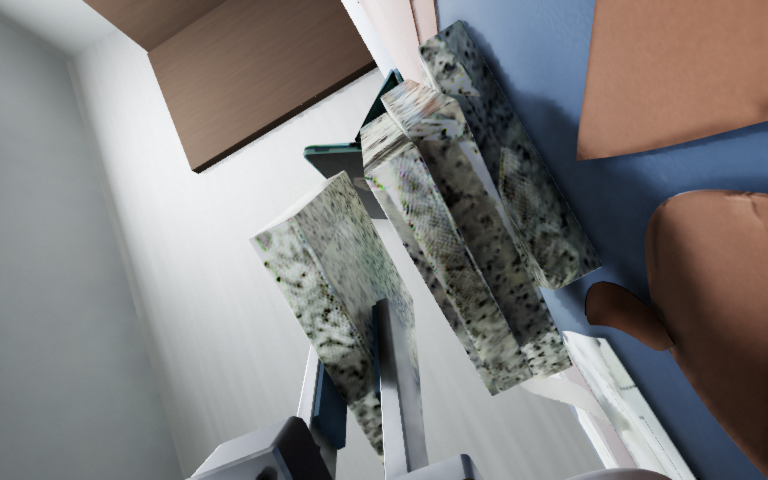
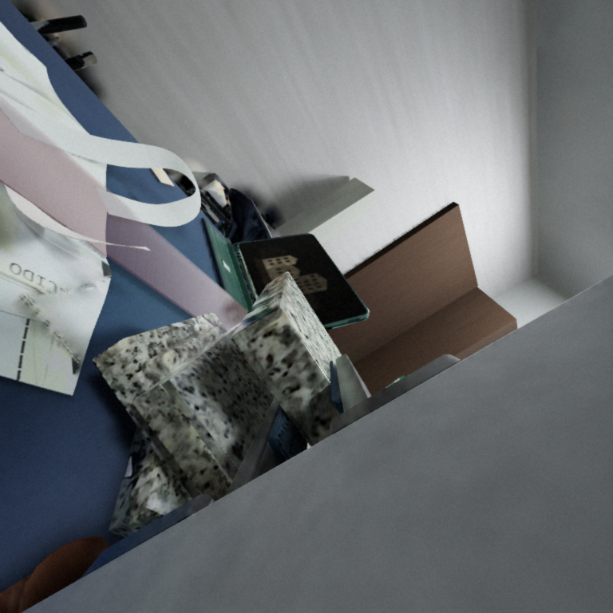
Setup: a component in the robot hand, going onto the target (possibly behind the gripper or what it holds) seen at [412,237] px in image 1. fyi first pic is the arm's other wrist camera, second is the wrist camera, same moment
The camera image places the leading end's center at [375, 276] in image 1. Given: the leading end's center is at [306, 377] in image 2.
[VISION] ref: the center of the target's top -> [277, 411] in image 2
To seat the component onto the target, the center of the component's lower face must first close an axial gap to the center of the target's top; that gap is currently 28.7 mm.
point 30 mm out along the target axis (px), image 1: [365, 262]
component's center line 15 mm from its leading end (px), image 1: [352, 287]
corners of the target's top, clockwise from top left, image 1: [359, 129], [436, 266], [492, 398], [360, 171]
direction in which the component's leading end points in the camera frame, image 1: [0.89, -0.42, -0.17]
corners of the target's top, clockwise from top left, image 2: [168, 378], [249, 316], [327, 427], [330, 595]
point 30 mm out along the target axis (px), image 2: [317, 387]
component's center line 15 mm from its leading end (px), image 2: [327, 365]
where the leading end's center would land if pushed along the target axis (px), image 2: [268, 402]
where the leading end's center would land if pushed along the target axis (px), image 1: [421, 252]
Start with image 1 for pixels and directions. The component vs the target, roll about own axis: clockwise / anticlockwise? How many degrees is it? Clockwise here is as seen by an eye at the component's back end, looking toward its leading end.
6 degrees anticlockwise
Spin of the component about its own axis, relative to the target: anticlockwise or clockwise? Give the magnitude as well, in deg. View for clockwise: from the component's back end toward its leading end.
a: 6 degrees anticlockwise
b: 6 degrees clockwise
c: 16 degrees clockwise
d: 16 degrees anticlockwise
a
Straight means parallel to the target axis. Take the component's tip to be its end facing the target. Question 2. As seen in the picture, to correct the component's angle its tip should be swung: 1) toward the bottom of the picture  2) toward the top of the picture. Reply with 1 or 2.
2
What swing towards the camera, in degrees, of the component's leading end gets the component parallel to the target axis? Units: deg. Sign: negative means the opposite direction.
-2
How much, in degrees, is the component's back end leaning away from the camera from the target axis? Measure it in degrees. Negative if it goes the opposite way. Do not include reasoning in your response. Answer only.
2
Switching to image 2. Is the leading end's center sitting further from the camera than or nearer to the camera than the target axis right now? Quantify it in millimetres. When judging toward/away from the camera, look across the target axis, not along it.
5.6 mm nearer
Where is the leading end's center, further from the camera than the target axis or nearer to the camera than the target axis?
nearer
